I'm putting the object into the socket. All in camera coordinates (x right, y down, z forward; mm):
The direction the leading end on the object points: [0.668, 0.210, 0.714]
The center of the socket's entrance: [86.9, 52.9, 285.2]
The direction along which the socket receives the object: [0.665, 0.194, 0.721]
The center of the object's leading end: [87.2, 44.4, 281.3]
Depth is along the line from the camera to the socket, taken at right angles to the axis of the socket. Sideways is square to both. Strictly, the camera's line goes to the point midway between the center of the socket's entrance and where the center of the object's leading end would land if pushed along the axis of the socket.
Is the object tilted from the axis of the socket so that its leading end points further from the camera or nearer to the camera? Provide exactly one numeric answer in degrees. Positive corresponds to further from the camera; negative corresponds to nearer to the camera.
0
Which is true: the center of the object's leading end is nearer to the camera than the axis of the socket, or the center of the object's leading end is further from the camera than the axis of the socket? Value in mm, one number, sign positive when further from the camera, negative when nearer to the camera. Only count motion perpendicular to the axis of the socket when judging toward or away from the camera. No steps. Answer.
-2.6
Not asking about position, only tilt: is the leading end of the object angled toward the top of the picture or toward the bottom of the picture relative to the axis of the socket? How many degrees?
1 deg down
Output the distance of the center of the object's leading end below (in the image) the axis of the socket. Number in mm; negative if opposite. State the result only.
-7.9
